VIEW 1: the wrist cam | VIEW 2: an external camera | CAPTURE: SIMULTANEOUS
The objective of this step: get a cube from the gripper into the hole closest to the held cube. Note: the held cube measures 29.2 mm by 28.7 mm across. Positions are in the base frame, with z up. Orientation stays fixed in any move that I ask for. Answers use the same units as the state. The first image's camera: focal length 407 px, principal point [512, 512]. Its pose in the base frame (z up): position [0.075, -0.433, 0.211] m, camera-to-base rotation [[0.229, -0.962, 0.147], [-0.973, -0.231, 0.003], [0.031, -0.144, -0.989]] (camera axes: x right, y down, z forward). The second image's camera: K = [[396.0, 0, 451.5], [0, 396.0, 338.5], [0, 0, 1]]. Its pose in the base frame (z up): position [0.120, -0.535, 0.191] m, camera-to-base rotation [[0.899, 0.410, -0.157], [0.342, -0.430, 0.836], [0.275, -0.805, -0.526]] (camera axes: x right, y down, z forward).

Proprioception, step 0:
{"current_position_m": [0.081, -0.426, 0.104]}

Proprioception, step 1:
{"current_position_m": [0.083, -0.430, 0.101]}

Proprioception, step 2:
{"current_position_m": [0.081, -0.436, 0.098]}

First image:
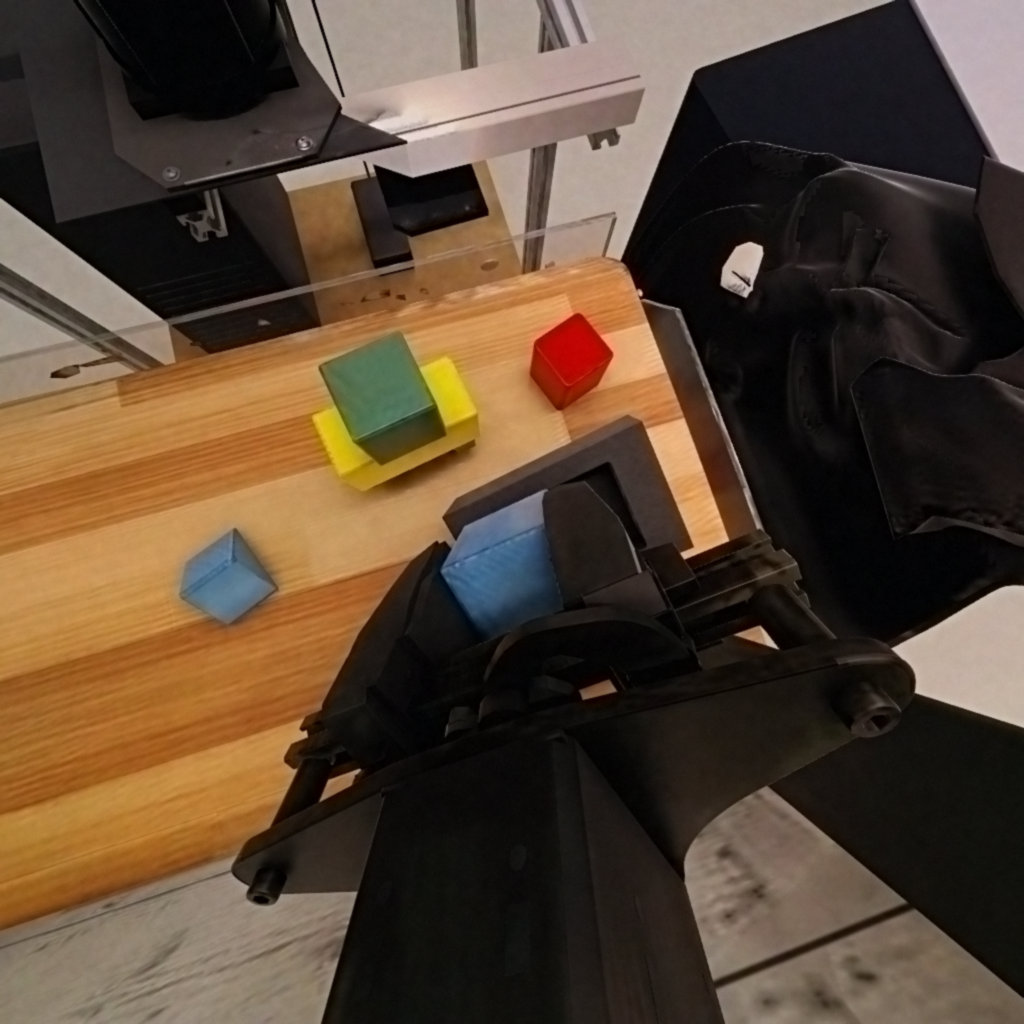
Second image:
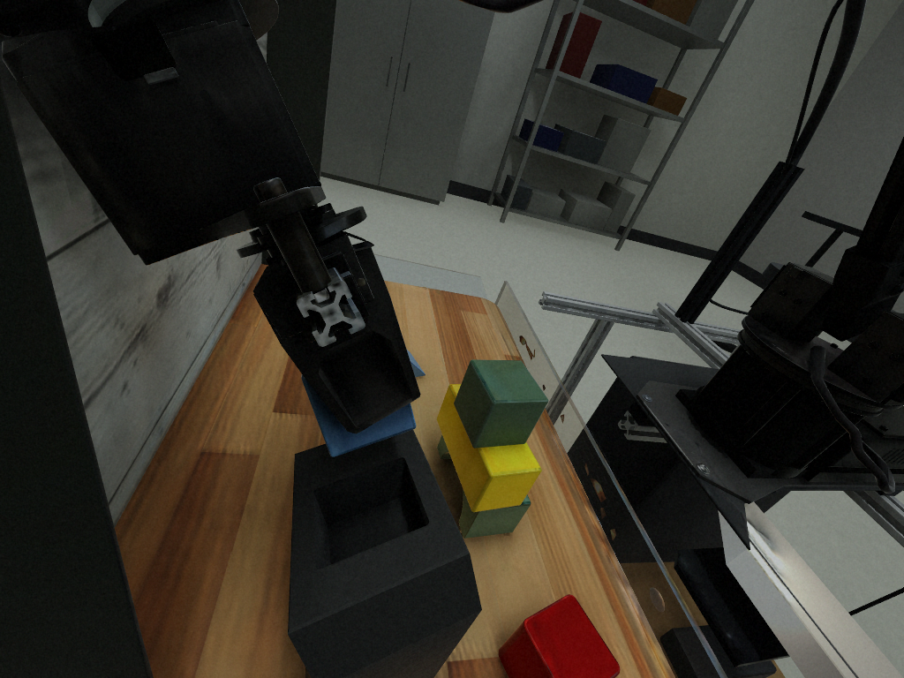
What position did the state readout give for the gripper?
[0.081, -0.436, 0.098]
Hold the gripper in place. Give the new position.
[0.081, -0.436, 0.098]
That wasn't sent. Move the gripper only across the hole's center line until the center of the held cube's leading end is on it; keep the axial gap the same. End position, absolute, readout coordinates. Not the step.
[0.085, -0.455, 0.100]
